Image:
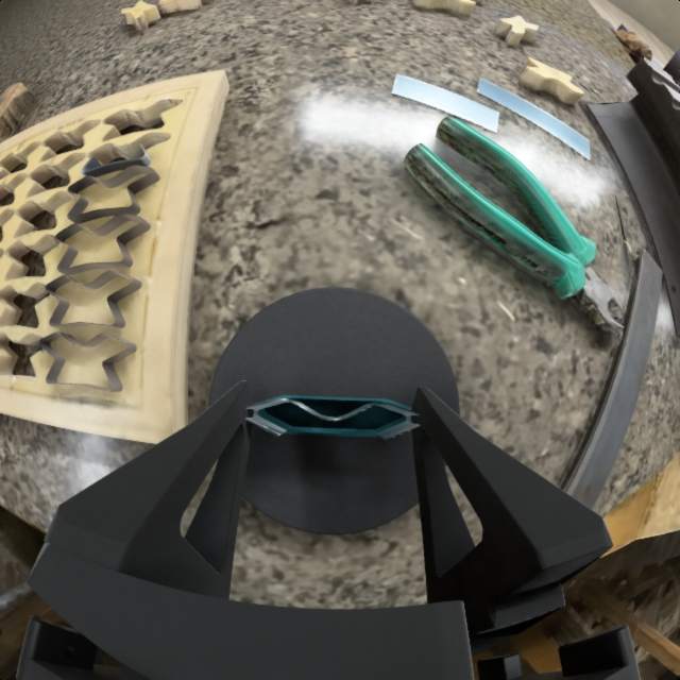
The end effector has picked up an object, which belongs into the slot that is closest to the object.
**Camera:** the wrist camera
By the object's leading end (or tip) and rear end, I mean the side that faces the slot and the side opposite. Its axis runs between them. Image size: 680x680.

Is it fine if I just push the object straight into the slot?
Not yet. Swing the object's rear end 6.0° toward the bottom of the picture, pivoting on its leading end. Shift the object 1.5 mm right. Then slide it straight in.
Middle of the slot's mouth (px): (335, 416)
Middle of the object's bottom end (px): (332, 418)
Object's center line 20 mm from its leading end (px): (332, 419)
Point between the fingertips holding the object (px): (333, 398)
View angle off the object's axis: 1.7°
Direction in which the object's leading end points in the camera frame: [-0.03, 0.21, 0.98]
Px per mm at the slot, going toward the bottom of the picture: 2.5
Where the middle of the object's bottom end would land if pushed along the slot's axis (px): (331, 417)
